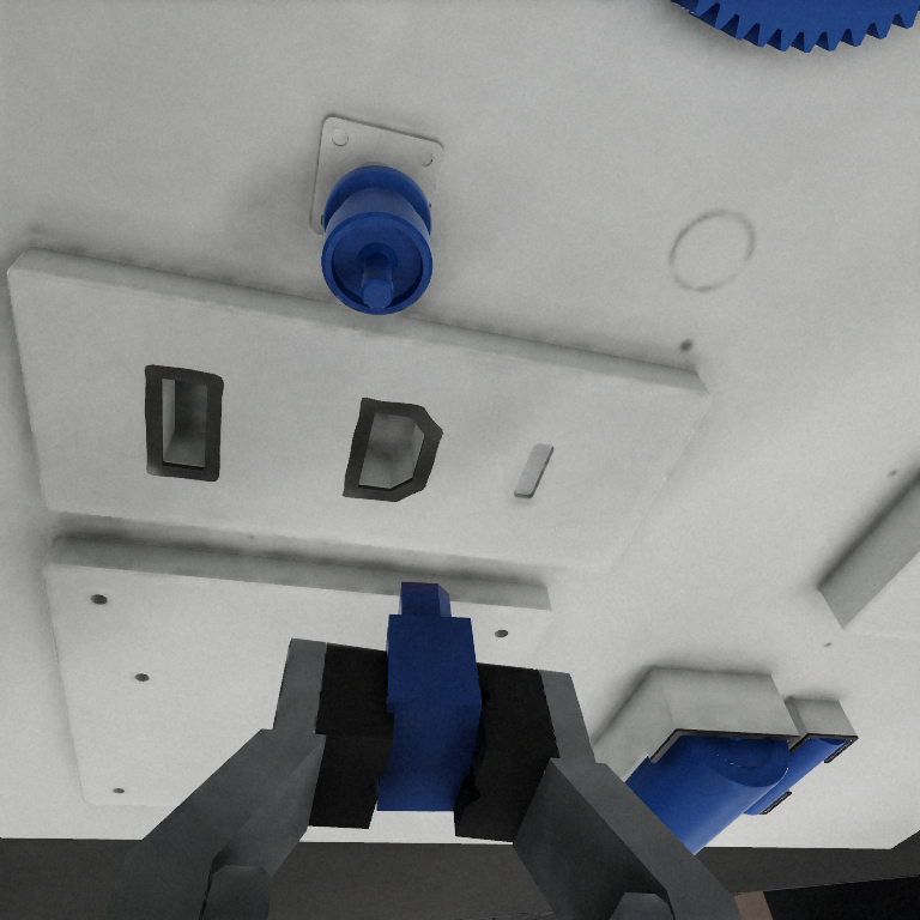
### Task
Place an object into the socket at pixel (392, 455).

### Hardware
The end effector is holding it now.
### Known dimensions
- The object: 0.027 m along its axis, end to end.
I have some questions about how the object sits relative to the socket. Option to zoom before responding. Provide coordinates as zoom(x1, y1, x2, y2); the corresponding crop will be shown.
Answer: zoom(160, 330, 680, 850)
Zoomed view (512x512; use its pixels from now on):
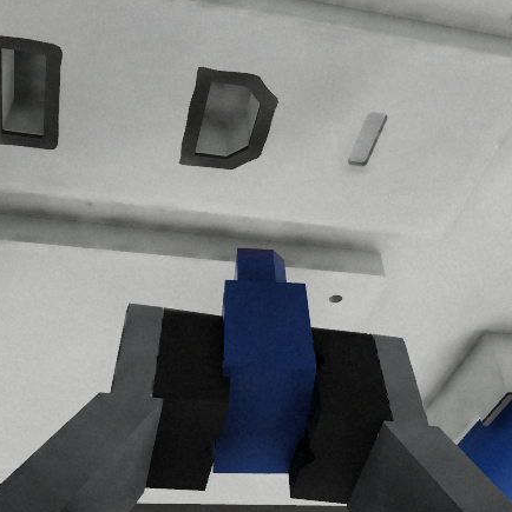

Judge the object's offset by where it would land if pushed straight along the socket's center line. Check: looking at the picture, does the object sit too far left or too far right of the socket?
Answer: Too far right

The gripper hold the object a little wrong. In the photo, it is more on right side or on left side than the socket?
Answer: Right side

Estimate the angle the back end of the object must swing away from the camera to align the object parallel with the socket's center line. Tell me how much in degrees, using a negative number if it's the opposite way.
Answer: 12

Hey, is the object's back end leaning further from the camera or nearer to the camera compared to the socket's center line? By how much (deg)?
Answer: Nearer, 12°

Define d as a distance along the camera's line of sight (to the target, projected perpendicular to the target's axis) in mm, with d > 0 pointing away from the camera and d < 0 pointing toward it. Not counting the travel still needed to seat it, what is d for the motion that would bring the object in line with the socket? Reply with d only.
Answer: -12.0

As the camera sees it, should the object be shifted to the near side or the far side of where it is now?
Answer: the near side

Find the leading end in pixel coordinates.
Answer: x=256, y=288

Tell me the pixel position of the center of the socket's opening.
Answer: x=228, y=123

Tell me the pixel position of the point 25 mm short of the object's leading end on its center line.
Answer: x=261, y=412

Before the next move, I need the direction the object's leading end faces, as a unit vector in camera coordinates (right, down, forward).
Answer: [-0.08, -0.48, 0.87]

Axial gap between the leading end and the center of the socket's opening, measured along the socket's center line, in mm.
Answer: 29.1 mm

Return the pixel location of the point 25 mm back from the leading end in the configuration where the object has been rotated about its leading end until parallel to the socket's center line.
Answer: x=263, y=434

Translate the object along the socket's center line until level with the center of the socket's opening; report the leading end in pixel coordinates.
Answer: x=250, y=168
